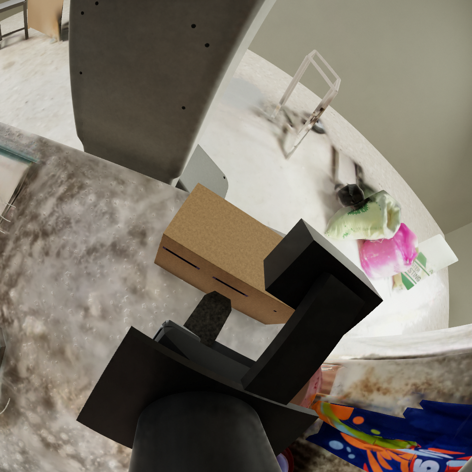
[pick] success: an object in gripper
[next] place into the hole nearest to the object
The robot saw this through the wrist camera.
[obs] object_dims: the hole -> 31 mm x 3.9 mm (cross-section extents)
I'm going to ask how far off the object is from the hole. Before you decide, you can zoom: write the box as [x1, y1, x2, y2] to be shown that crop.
[190, 270, 300, 380]
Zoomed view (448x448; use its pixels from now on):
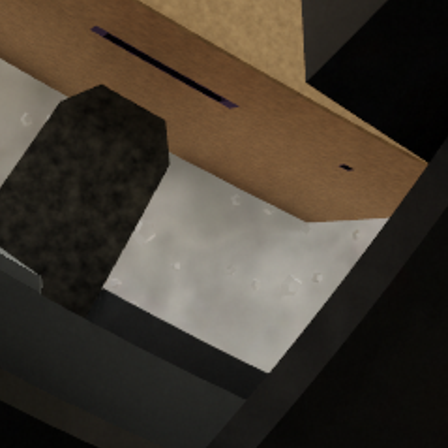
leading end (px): (133, 103)
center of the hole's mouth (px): (165, 68)
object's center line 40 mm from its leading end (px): (35, 260)
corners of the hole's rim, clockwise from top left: (102, 36), (108, 32), (227, 100), (219, 102)
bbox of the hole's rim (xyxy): [102, 32, 227, 102]
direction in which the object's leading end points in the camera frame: [0.48, -0.73, 0.48]
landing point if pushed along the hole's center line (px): (152, 62)
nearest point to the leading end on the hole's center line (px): (146, 110)
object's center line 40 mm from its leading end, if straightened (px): (54, 270)
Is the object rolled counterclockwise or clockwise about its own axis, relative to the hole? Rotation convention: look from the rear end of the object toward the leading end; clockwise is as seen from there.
counterclockwise
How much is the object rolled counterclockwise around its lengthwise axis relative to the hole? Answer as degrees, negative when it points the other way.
20
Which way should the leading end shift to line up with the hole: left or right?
right
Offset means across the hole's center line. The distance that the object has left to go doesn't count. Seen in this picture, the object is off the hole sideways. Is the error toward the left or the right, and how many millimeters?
Toward the left, 3 mm
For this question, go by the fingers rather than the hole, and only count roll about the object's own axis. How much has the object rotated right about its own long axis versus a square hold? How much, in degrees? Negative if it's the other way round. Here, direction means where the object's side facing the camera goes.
-22
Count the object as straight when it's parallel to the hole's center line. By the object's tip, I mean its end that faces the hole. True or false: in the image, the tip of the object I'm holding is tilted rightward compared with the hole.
True
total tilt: 6°
